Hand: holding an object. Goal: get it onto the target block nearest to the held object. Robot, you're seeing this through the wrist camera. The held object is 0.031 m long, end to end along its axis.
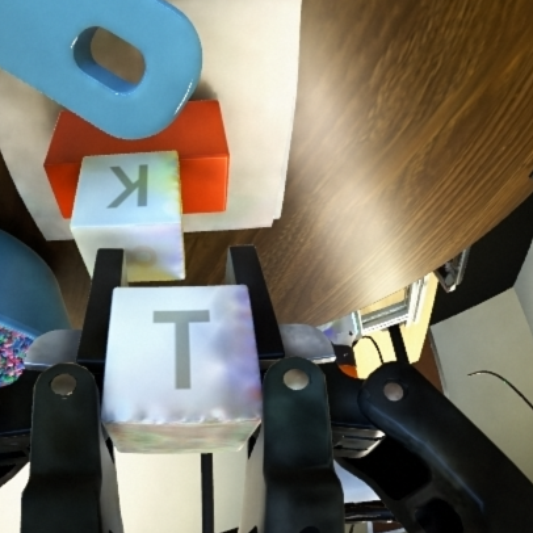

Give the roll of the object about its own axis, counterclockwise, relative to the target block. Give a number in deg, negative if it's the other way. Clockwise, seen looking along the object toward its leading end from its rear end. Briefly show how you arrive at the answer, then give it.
Across its leading end, its midline runs from (118, 318) to (239, 317)
Matched to the target block, that would run from (119, 320) to (239, 315)
So it's rolled about 3° clockwise
=> -3
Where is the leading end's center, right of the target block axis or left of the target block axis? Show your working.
Leading end at (179, 319), target block at (131, 257)
Gap along the axis ≈ 21.1 mm
Pushed straight on, it lands at (177, 249)
Its miss has a component of 45.5 px right
Scale that way ≈ 3.6 px/mm
Offset = 45.5 / 3.6 = 12.6 mm
=> Right
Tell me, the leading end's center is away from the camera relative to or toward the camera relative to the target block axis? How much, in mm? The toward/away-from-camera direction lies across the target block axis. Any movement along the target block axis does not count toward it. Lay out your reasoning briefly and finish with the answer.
Leading end at (179, 319), target block at (131, 257)
Gap along the axis ≈ 21.1 mm
Pushed straight on, it lands at (177, 249)
Its miss has a component of 9.0 px toward the camera
Scale that way ≈ 1.99 px/mm
Offset = 9.0 / 1.99 = 4.5 mm
=> Toward, 4.5 mm
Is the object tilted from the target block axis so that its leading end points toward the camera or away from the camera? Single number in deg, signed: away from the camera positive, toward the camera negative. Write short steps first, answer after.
Leading end at (179, 319)
30 mm back along its center line: (180, 438)
If it were straight, that would be at (181, 440)
The difference has a component of 2.2 px toward the camera
At about 0.64 px/mm, that's 2.2 / 0.64 = 3.4 mm
Its rear end leans asin(3.4 / 30) = 7° that way, so its leading end points away from the camera
=> 7
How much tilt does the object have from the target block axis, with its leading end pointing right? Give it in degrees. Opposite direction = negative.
1
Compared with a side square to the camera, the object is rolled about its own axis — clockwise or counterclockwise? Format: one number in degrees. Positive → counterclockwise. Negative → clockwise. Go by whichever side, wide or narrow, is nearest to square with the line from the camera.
-2
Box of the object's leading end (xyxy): [112, 282, 248, 346]
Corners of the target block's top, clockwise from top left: (68, 227), (182, 222), (185, 281), (92, 283)
